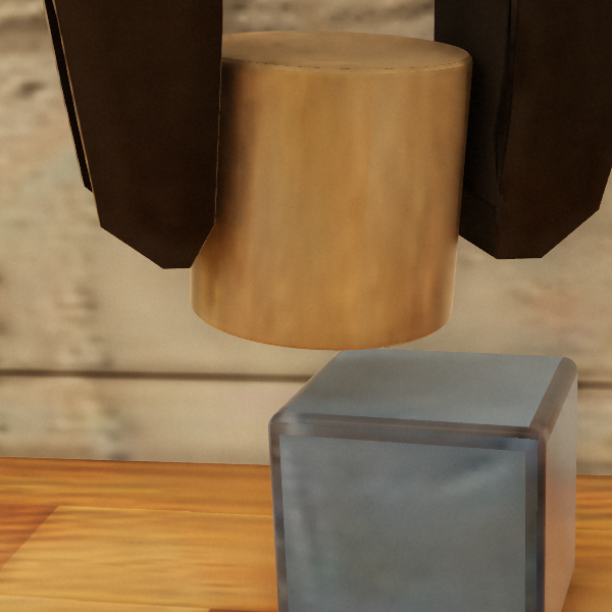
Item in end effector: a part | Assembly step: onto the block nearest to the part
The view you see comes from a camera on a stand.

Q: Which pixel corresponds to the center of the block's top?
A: [429, 383]
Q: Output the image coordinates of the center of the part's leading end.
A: [320, 307]
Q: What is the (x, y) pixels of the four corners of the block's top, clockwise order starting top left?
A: [337, 343], [576, 353], [545, 433], [266, 416]
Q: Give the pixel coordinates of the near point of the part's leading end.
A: [315, 352]
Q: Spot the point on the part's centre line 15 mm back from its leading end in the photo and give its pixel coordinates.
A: [326, 176]
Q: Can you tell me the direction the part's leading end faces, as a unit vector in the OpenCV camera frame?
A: [-0.03, 0.93, 0.36]
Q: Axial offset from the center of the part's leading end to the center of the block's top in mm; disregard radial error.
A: 9.9 mm
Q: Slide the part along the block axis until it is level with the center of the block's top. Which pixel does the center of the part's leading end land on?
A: [323, 391]
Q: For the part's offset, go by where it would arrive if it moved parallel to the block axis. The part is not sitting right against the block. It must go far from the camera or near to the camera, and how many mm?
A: Far from the camera, by 1.9 mm.
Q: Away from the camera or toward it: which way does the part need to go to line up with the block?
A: away
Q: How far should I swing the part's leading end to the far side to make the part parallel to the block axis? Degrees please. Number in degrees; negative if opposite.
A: -3.5
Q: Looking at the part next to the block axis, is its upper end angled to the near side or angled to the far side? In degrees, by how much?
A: 3.5 degrees to the near side
